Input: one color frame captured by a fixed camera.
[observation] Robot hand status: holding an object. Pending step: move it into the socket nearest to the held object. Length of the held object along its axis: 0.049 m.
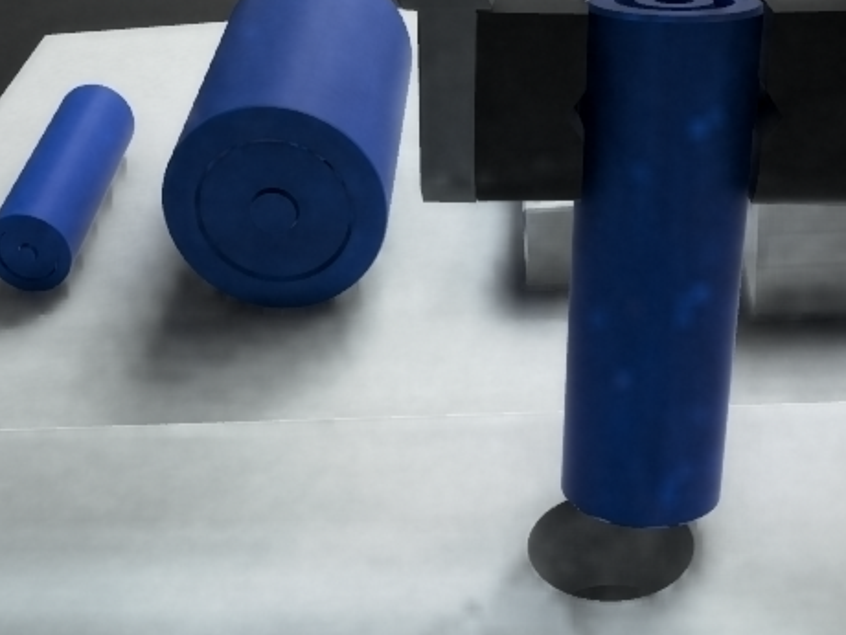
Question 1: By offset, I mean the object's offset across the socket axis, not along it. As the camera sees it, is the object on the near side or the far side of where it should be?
the far side
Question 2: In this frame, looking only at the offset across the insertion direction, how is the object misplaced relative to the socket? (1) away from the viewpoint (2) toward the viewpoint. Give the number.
1
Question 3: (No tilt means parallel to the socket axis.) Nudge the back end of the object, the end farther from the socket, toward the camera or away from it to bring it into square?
Toward the camera
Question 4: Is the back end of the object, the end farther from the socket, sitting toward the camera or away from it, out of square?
Away from it
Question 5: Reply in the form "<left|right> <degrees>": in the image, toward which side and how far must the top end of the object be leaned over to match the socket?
left 4
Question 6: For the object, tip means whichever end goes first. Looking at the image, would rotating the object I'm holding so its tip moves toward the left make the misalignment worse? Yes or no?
Yes
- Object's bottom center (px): [639, 492]
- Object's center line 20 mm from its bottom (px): [652, 309]
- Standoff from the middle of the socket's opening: 4.9 mm
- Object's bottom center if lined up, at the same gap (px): [608, 507]
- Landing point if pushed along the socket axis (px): [640, 528]
